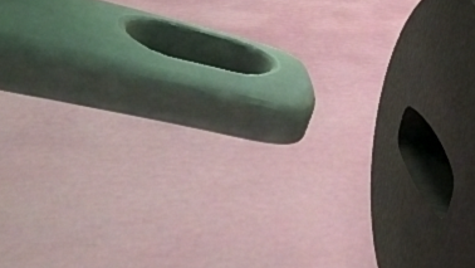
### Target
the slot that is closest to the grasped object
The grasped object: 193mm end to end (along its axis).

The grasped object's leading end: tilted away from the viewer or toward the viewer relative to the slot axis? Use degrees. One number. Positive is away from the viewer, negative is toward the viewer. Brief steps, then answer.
If it were straight, the grasped object would be seen about 78° from end-on
It's seen about 74° from end-on
Its rear end leans 78 - 74 = 4° toward the viewer, so its leading end points away from the viewer
So: 4
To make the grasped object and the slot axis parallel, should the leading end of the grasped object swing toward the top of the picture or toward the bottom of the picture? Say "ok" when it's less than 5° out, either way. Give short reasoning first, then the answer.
Leading end at (305,98)
30 mm back along its center line: (42,35)
If it were straight, that would be at (37,70)
The difference has a component of 34.5 px toward the top of the picture
At about 8.71 px/mm, that's 34.5 / 8.71 = 4.0 mm
Its rear end leans asin(4.0 / 30) = 8° that way, so its leading end points toward the bottom of the picture
So: Up
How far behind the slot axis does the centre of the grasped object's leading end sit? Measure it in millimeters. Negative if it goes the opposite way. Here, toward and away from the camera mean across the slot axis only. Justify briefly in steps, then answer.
Leading end at (305,98), slot at (423,157)
Gap along the axis ≈ 14.5 mm
Pushed straight in, it lands at (408,109)
Its miss has a component of 19.3 px away from the viewer
Scale that way ≈ 2.44 px/mm
Offset = 19.3 / 2.44 = 7.9 mm
So: 7.9
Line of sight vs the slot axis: 69°
